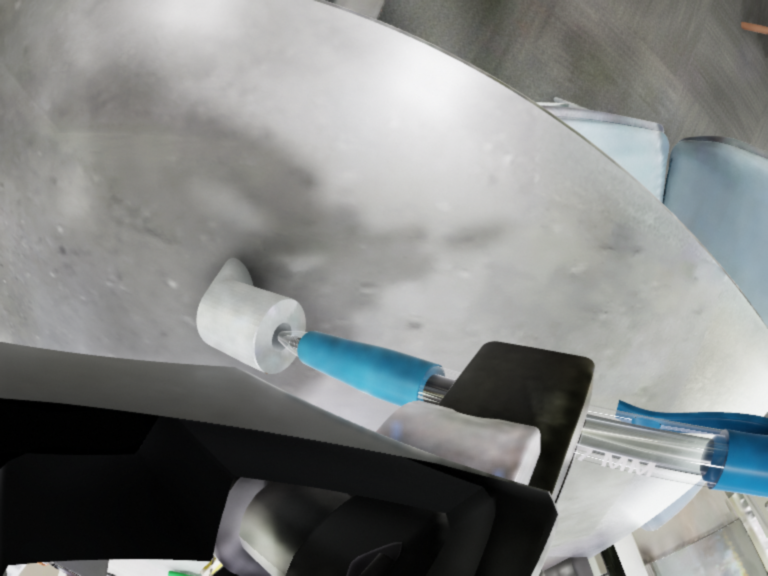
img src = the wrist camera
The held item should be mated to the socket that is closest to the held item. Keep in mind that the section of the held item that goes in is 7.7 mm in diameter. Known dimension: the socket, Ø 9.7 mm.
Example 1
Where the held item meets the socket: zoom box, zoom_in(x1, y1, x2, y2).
zoom_in(220, 260, 360, 400)
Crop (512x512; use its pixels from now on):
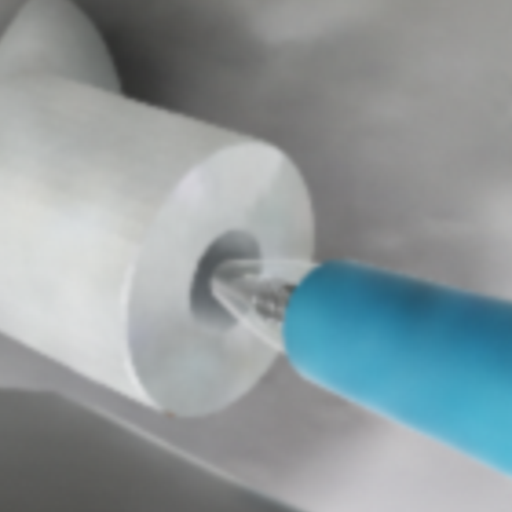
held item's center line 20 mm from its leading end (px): (380, 338)
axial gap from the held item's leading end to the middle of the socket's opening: 2.0 mm
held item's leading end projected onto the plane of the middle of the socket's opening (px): (209, 273)
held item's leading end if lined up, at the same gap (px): (244, 289)
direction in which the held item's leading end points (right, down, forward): [-0.76, -0.12, 0.64]
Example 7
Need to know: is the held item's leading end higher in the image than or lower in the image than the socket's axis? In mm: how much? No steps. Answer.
0.2 mm higher
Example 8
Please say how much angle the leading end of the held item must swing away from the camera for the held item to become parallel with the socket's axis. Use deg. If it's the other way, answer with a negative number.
-17
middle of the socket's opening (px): (226, 282)
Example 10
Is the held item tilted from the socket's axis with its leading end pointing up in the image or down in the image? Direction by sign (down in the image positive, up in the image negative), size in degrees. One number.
0
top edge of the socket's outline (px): (246, 230)
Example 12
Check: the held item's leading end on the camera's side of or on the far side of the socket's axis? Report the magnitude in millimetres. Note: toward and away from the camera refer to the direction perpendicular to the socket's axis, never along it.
2.8 mm to the camera's side
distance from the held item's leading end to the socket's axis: 2.8 mm
